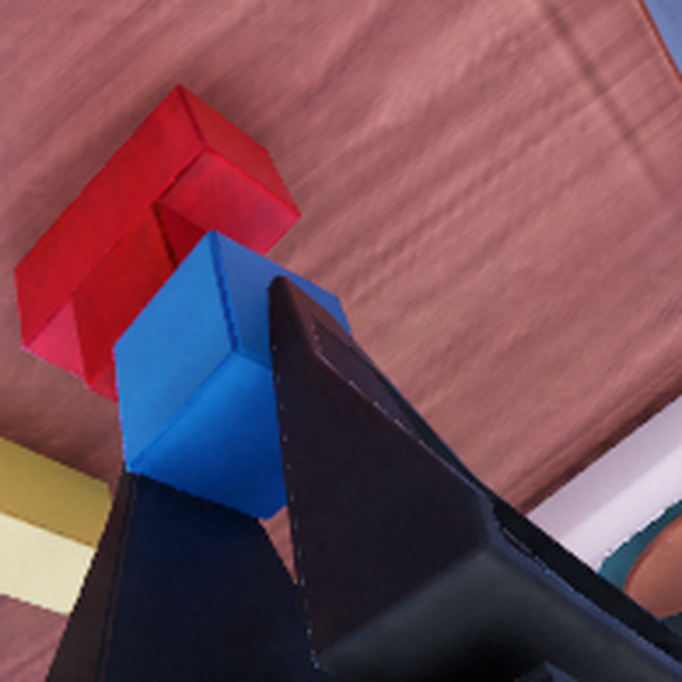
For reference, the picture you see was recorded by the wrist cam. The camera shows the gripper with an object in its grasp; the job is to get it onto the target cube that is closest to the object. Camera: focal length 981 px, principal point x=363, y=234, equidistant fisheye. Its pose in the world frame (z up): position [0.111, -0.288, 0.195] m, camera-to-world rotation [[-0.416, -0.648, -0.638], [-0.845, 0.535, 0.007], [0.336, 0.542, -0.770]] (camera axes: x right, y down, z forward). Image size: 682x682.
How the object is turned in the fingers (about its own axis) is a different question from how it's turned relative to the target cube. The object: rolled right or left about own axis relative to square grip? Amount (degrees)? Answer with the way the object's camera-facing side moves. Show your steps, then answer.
Across its leading end, its midline runs from x=176, y=374 to x=278, y=262
Square in the fingers, that would run from x=170, y=371 to x=284, y=266
So it's rolled about 6° left
Answer: Left, 6°
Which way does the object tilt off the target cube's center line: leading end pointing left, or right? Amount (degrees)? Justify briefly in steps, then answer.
Leading end at x=225, y=320
20 mm back along its center line: x=244, y=403
If it were straight, that would be at x=254, y=398
The difference has a component of 11.7 px left
At about 6.33 px/mm, that's 11.7 / 6.33 = 1.8 mm
Its back end leans asin(1.8 / 20) = 5° that way, so its leading end points right
Answer: Right, 5°
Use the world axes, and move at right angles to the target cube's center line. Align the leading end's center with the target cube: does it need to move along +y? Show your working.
Move right ≈ -8.3 mm, along [-0.30, -0.95, 0.00]
Move to the far side ≈ 14.5 mm, along [-0.95, 0.30, 0.00]
y: -8.3 × -0.95 + 14.5 × 0.3 = 12.2 mm
Answer: Yes
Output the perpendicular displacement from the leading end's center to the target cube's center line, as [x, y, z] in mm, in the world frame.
[-11.3, 12.3, 0.0]
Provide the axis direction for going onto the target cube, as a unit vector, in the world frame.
[0.00, 0.00, -1.00]
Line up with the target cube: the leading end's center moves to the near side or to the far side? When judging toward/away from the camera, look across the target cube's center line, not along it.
Far side
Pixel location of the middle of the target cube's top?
x=193, y=369
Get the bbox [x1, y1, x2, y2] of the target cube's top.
[82, 279, 301, 447]
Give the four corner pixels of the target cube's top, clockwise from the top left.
x=185, y=279, x=301, y=350, x=201, y=447, x=82, y=388
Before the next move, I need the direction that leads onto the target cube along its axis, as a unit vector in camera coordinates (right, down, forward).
[-0.34, -0.54, 0.77]
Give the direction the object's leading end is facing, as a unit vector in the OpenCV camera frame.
[-0.25, -0.58, 0.77]
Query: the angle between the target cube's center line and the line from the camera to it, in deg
43°
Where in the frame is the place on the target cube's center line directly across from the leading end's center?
x=200, y=393
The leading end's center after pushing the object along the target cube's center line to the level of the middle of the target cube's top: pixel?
x=216, y=298
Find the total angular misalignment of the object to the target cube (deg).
5°
